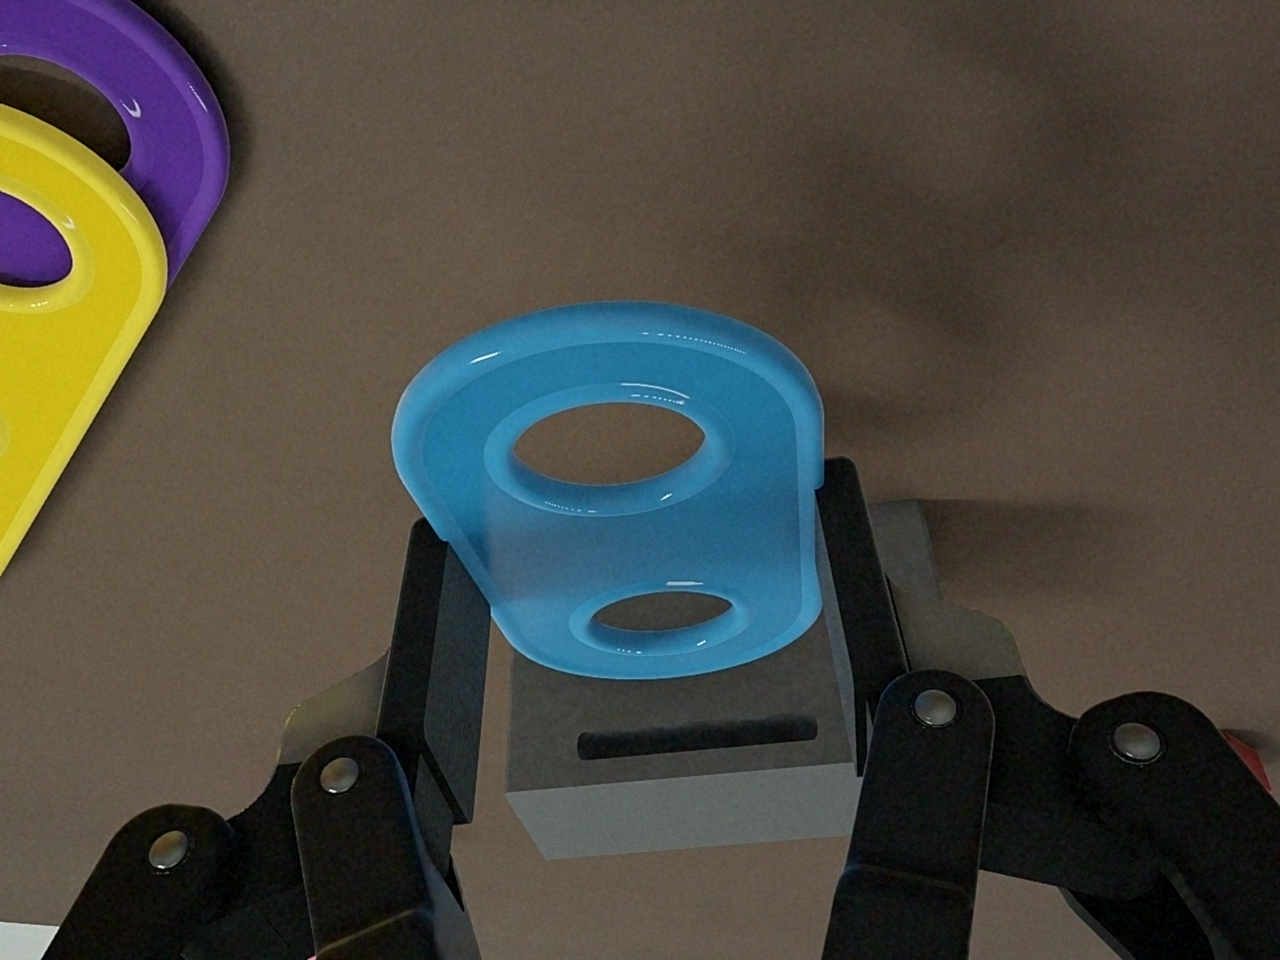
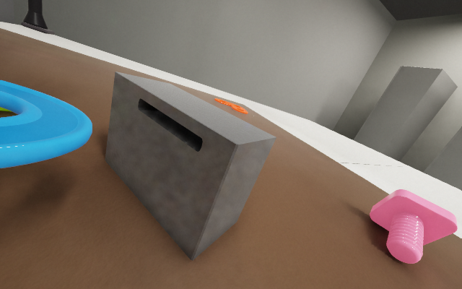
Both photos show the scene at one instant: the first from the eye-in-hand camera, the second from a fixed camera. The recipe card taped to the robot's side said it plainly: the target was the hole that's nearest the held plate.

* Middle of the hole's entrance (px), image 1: x=696, y=736
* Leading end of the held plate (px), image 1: x=680, y=667
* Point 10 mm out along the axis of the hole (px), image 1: x=690, y=714
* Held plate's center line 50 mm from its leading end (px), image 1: x=641, y=548
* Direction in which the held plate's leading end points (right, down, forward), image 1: [0.15, 0.49, 0.86]
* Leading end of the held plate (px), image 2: x=86, y=120
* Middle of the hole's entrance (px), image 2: x=165, y=121
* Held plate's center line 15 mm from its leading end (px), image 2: x=16, y=111
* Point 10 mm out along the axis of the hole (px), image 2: x=145, y=121
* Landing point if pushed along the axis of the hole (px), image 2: x=165, y=121
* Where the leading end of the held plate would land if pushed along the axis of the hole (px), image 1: x=698, y=737
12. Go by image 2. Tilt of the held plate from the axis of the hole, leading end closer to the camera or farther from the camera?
Farther
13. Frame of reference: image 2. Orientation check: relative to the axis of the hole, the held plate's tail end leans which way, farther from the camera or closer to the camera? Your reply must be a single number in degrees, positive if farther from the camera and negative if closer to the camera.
-3
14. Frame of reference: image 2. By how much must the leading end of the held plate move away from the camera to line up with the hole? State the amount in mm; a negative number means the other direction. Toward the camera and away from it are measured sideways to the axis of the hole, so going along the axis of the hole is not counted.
-0.3
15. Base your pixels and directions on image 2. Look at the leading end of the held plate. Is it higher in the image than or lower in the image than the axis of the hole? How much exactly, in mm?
Higher, 0.4 mm
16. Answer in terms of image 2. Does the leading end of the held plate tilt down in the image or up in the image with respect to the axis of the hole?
Down
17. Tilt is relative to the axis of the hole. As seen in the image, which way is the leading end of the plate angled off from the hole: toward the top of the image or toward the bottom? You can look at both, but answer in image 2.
bottom
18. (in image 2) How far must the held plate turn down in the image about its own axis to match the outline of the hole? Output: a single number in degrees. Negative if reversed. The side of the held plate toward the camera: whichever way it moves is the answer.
1
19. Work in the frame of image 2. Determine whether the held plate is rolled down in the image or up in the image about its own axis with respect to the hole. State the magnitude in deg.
Up, 1 degree
